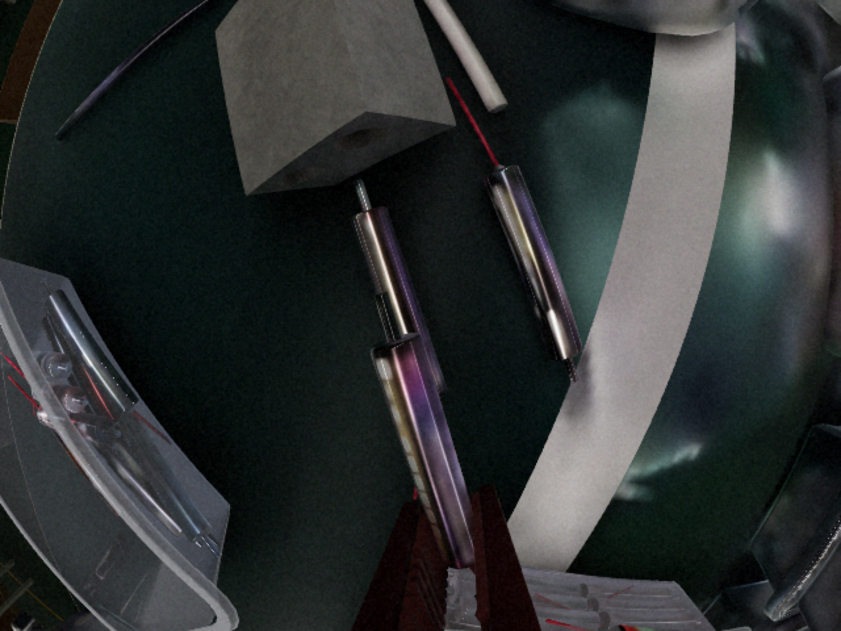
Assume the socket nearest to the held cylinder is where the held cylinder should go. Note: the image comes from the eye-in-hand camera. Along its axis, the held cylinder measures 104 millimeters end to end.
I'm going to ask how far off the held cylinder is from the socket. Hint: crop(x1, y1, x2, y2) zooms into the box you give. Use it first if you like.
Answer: crop(100, 110, 550, 560)
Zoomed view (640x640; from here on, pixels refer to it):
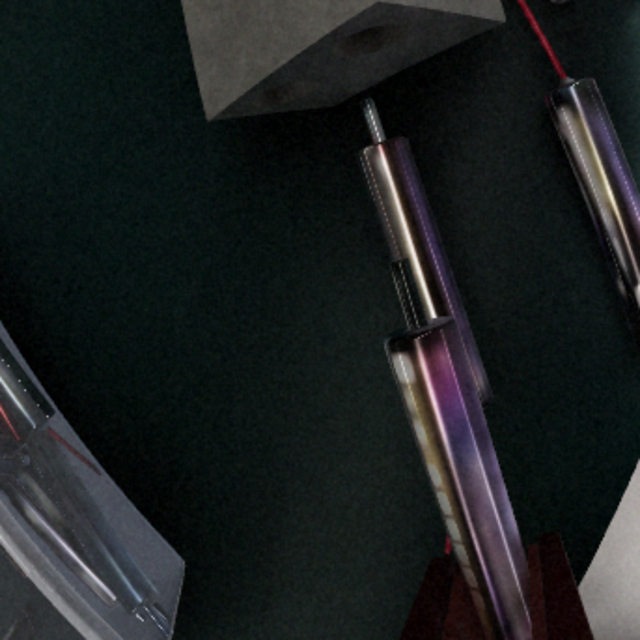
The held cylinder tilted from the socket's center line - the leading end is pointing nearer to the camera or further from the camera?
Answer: Further
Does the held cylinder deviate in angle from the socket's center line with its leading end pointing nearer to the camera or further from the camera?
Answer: Further
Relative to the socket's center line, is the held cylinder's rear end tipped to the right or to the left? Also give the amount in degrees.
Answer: 0°
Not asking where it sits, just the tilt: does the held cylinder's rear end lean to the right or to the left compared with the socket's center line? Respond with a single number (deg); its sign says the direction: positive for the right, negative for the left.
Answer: 0
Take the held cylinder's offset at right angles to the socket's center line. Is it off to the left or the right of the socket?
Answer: left
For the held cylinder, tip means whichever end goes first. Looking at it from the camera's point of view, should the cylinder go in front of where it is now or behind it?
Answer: behind
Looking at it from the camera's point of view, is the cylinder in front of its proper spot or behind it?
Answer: front
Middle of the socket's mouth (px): (371, 40)
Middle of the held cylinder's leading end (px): (398, 259)
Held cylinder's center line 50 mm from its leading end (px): (490, 550)
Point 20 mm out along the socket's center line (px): (406, 162)
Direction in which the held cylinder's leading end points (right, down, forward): [-0.28, -0.95, -0.10]
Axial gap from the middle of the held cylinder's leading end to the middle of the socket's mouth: 3.36 cm
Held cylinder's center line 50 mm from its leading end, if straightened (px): (485, 540)
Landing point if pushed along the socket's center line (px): (337, 43)
